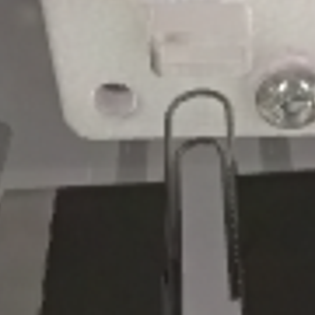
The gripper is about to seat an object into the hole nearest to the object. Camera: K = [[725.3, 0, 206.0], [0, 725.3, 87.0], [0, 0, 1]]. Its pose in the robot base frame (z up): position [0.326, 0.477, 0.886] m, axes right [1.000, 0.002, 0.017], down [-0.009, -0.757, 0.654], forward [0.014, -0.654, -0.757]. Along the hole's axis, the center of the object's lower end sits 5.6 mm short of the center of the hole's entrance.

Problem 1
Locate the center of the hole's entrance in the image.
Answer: (201, 55)
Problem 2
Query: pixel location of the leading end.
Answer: (197, 90)
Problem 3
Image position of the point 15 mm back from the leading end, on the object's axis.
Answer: (201, 190)
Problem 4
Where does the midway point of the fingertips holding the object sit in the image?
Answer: (202, 200)
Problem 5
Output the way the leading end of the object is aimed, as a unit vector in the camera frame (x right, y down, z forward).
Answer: [-0.04, -0.67, 0.74]
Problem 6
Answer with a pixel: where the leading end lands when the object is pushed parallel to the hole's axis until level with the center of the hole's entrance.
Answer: (197, 60)
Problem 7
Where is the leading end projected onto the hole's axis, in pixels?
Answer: (201, 85)
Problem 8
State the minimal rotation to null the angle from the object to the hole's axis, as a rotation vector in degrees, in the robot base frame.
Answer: [-1, -1, 0]
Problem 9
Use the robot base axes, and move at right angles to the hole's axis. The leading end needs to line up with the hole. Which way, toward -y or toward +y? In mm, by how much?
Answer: 1 mm +y
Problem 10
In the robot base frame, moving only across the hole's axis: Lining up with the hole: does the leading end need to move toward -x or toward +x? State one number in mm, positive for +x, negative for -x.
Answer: 1
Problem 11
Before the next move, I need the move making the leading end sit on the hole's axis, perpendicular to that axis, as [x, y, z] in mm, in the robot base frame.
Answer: [0.5, 0.8, 0.0]
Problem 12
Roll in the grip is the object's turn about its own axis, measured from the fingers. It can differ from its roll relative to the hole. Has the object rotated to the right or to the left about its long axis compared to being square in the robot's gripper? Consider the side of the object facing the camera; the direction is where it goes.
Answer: Left
